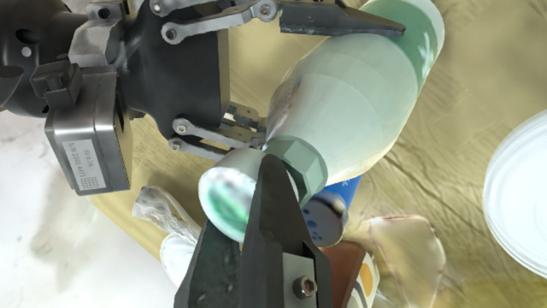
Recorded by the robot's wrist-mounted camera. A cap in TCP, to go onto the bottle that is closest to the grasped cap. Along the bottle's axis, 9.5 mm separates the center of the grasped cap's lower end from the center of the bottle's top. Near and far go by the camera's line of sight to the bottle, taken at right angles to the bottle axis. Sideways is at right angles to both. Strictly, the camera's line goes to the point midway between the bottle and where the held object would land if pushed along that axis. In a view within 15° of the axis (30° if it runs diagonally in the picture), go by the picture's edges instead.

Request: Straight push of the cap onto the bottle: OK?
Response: Not yet. Tilt the cap's tail end 3° to the right, pivoting on its leading end. Move the cap 5.4 mm to the right and 2.9 mm away from the viewer. Then push it straight on.
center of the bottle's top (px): [279, 183]
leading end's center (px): [258, 185]
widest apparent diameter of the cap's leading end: 89 px
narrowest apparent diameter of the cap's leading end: 60 px
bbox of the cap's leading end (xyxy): [221, 146, 299, 221]
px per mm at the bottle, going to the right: 2.8
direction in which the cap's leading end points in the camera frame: [0.48, -0.48, 0.73]
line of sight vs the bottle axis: 46°
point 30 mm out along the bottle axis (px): [238, 239]
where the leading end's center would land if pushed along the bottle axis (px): [271, 170]
